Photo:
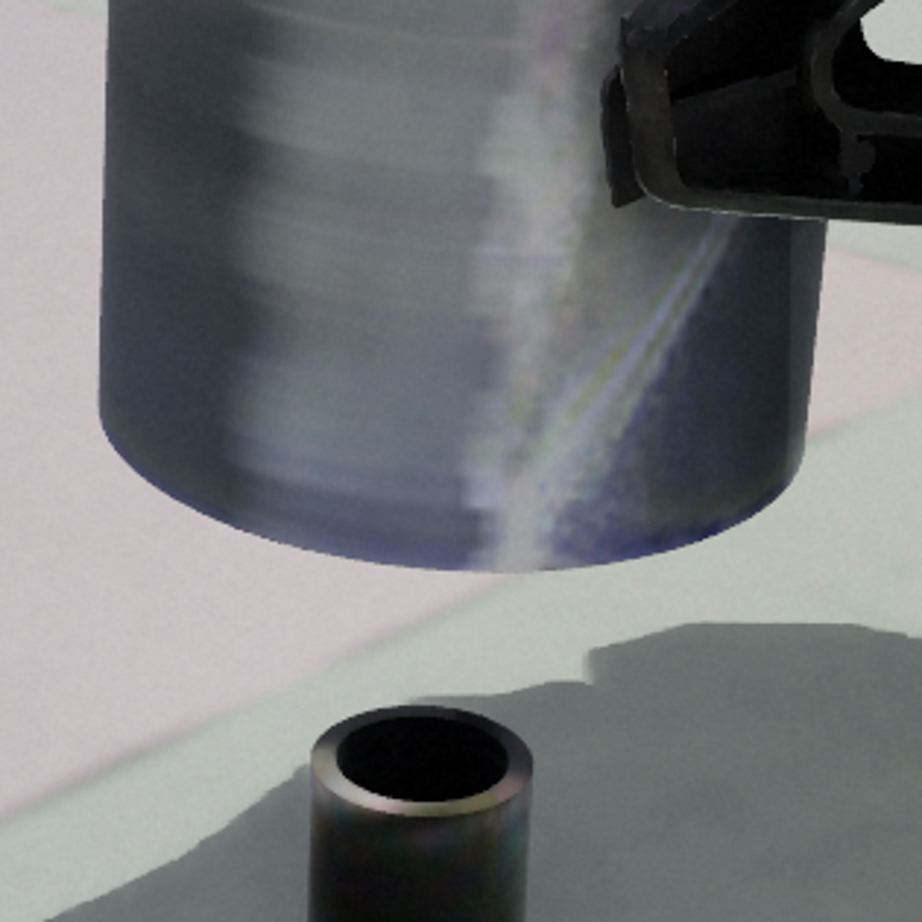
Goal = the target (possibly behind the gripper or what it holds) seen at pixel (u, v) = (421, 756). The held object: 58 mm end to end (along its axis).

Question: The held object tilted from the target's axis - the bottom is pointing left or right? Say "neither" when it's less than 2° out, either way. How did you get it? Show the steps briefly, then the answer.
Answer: Bottom at [452, 417]
30 mm back along its center line: [476, 44]
If it were straight, that would be at [468, 46]
The difference has a component of 7.5 px right
At about 13.65 px/mm, that's 7.5 / 13.65 = 0.5 mm
Its top leans asin(0.5 / 30) = 1° that way, so its bottom points left
Answer: neither
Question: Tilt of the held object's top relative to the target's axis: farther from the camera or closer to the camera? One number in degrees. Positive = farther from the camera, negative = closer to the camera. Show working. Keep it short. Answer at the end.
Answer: If it were straight, the held object would be seen about 65° from end-on
It's seen about 66° from end-on
Its top leans 66 - 65 = 1° farther from the camera, so its bottom points closer to the camera
Answer: 1
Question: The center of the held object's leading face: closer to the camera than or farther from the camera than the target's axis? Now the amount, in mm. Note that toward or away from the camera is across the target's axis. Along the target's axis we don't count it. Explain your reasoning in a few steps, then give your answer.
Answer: Bottom at [452, 417], target at [421, 756]
Gap along the axis ≈ 32.5 mm
Pushed straight on, it lands at [436, 786]
Its miss has a component of 28.6 px closer to the camera
Scale that way ≈ 6.19 px/mm
Offset = 28.6 / 6.19 = 4.6 mm
Answer: closer, 4.6 mm
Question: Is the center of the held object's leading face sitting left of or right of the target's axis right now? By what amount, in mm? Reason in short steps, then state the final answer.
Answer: Bottom at [452, 417], target at [421, 756]
Gap along the axis ≈ 32.5 mm
Pushed straight on, it lands at [436, 786]
Its miss has a component of 15.5 px right
Scale that way ≈ 12.48 px/mm
Offset = 15.5 / 12.48 = 1.2 mm
Answer: right, 1.2 mm
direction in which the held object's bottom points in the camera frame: [-0.07, 0.88, 0.47]
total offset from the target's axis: 4.8 mm
